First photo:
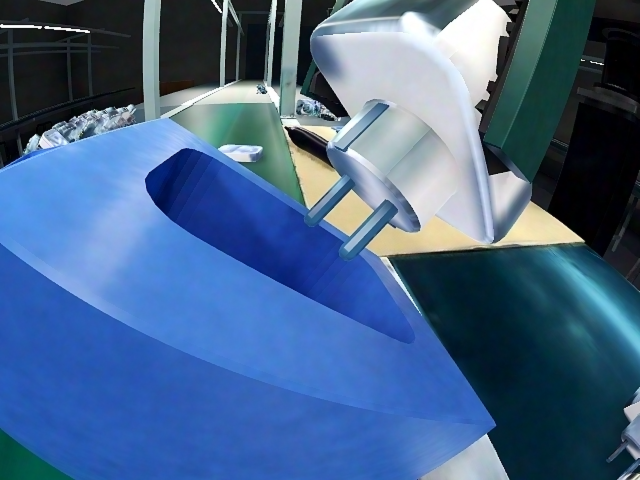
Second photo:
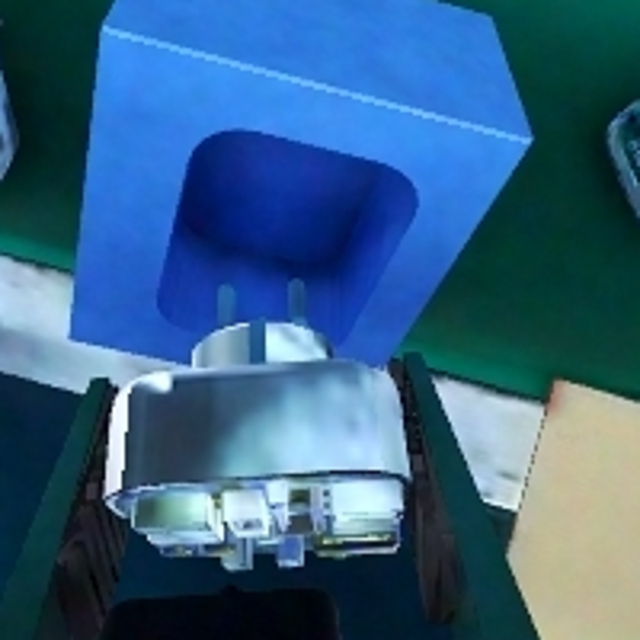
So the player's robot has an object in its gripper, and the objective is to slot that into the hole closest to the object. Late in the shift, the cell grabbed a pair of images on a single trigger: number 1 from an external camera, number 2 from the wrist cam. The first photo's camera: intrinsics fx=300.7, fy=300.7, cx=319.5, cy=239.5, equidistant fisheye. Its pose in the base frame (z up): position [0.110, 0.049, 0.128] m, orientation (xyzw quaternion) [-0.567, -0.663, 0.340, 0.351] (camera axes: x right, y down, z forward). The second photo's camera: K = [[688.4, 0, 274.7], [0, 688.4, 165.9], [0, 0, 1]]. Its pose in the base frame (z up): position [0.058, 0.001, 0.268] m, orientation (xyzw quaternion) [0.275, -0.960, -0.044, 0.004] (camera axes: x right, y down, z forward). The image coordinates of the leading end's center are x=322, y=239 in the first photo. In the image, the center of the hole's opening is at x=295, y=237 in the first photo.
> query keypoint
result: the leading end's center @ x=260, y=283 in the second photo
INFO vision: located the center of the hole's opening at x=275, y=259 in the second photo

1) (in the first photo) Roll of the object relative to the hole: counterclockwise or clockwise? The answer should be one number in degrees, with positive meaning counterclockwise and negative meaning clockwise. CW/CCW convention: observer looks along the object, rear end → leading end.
19
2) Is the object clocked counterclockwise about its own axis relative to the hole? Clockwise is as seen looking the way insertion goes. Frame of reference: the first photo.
Yes
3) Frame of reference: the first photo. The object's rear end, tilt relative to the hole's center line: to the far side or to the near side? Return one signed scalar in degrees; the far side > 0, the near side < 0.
13
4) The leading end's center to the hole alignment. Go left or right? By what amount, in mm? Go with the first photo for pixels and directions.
Left, 6.3 mm
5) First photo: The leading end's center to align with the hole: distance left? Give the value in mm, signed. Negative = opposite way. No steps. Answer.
6.3
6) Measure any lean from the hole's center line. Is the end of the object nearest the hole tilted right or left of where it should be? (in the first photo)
left
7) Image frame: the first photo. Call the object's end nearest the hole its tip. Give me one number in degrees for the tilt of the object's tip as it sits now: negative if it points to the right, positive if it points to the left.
+6°
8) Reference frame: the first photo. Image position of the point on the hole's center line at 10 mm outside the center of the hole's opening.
x=317, y=209
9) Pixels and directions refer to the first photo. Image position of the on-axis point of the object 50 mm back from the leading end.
x=434, y=123
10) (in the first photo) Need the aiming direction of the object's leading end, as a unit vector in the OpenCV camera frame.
[-0.69, 0.72, 0.01]
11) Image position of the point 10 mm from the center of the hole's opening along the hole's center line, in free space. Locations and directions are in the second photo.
x=272, y=288
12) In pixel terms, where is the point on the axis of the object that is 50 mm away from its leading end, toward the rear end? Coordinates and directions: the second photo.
x=268, y=479
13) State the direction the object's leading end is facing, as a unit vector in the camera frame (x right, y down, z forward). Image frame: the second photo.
[-0.05, -0.80, 0.60]
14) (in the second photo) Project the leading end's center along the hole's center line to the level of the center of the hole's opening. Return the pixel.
x=262, y=271
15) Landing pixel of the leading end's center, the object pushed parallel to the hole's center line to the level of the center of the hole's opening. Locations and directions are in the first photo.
x=313, y=251
